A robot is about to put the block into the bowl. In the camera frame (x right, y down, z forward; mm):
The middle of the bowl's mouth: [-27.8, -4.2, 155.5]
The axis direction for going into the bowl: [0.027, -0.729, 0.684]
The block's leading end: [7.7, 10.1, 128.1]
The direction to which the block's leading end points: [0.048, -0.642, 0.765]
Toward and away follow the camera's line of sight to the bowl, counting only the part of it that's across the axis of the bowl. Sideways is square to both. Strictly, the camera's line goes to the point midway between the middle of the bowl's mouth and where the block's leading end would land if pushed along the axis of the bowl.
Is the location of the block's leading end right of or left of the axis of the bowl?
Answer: right
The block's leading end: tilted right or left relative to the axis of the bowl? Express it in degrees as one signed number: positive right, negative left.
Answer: 2
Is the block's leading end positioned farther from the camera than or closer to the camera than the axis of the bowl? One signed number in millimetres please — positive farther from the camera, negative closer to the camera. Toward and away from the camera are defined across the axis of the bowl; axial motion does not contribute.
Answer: -14.4
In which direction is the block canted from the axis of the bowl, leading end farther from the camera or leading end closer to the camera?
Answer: farther
